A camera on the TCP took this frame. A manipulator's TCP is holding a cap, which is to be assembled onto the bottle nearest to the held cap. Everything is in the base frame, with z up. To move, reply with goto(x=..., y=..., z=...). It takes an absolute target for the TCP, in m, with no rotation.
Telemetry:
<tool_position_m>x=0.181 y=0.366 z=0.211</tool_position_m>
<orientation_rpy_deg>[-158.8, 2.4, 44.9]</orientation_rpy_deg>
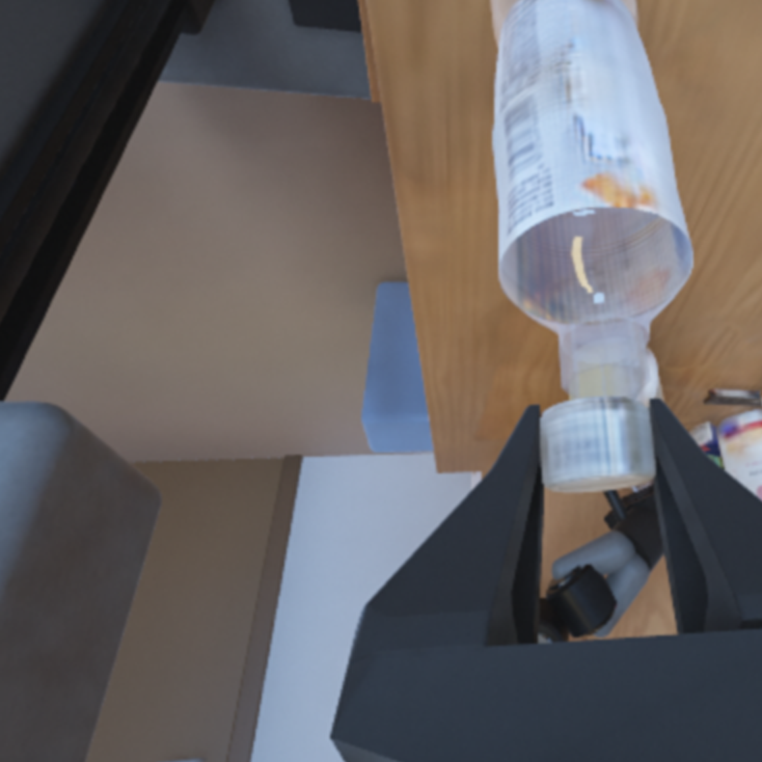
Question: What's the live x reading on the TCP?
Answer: 0.181 m
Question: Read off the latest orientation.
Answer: [-158.8, 2.4, 44.9]
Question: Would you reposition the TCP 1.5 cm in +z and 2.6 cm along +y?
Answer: goto(x=0.181, y=0.392, z=0.226)
